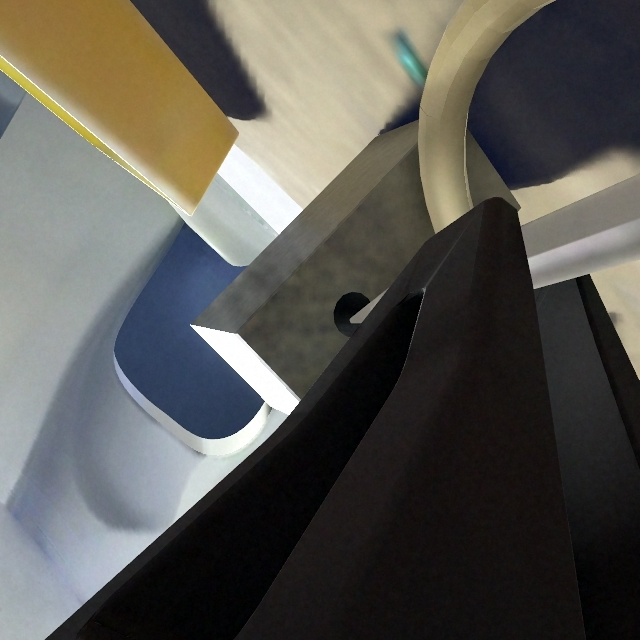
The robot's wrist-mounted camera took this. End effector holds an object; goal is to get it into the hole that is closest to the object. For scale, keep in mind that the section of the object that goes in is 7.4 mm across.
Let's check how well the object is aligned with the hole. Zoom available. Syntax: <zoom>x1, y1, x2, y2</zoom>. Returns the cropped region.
<zoom>280, 250, 380, 350</zoom>
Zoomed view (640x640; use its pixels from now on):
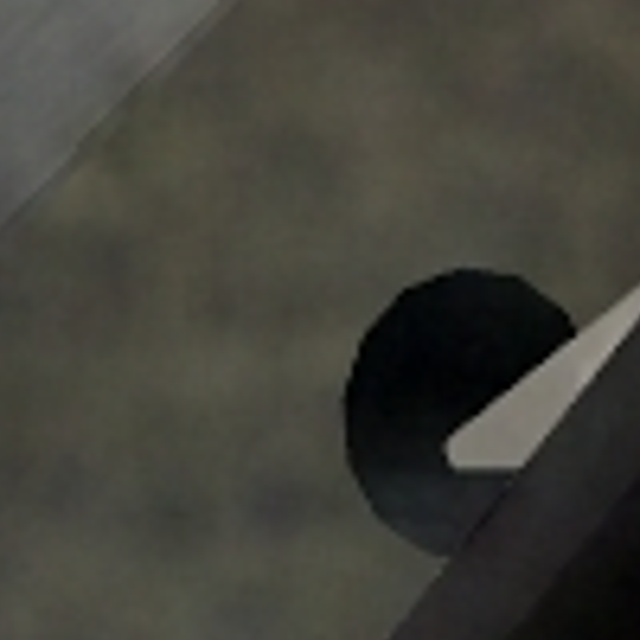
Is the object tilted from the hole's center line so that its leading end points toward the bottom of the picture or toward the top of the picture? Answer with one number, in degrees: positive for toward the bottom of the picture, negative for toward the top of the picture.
12
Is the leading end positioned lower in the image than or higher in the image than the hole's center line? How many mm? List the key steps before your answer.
Leading end at (461, 451), hole at (473, 414)
Gap along the axis ≈ 2.9 mm
Pushed straight in, it lands at (414, 446)
Its miss has a component of 37.1 px toward the bottom of the picture
Scale that way ≈ 33.85 px/mm
Offset = 37.1 / 33.85 = 1.1 mm
Final answer: 1.1 mm lower
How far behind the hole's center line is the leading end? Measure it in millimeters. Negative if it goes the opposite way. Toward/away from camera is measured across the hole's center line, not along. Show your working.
Leading end at (461, 451), hole at (473, 414)
Gap along the axis ≈ 2.9 mm
Pushed straight in, it lands at (414, 446)
Its miss has a component of 56.0 px toward the viewer
Scale that way ≈ 29.78 px/mm
Offset = 56.0 / 29.78 = 1.9 mm
Final answer: -1.9
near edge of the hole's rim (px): (341, 402)
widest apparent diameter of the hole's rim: 291 px
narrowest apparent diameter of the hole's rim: 253 px
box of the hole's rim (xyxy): [343, 269, 598, 560]
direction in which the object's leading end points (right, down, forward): [-0.42, 0.17, 0.89]
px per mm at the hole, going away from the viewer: 29.6
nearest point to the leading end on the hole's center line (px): (521, 418)
